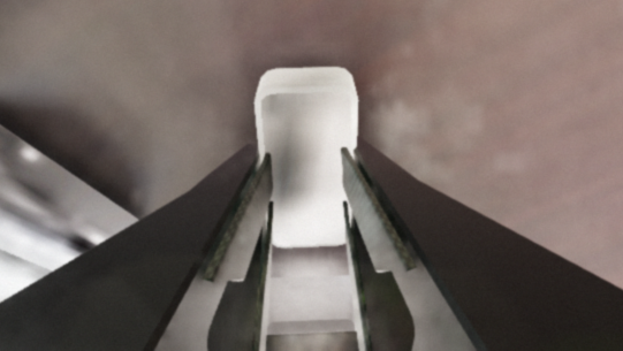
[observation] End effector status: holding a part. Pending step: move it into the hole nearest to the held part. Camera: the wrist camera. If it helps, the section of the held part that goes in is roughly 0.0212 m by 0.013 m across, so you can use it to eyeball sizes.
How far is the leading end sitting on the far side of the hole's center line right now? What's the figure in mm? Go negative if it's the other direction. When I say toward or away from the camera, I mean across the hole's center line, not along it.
15

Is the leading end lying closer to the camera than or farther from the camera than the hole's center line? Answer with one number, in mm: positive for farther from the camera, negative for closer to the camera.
15

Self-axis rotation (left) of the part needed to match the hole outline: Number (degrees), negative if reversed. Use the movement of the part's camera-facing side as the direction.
-1

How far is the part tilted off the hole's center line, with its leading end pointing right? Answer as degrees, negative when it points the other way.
1

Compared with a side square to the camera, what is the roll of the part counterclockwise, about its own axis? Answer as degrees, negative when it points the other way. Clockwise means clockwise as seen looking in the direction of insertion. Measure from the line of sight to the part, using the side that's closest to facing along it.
-1

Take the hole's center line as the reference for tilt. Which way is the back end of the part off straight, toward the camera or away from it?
Away from the camera, by 4°.
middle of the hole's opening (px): (311, 302)
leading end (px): (310, 231)
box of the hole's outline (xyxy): [257, 275, 365, 335]
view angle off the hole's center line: 37°
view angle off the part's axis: 50°
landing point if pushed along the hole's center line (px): (310, 254)
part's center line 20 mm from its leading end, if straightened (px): (310, 169)
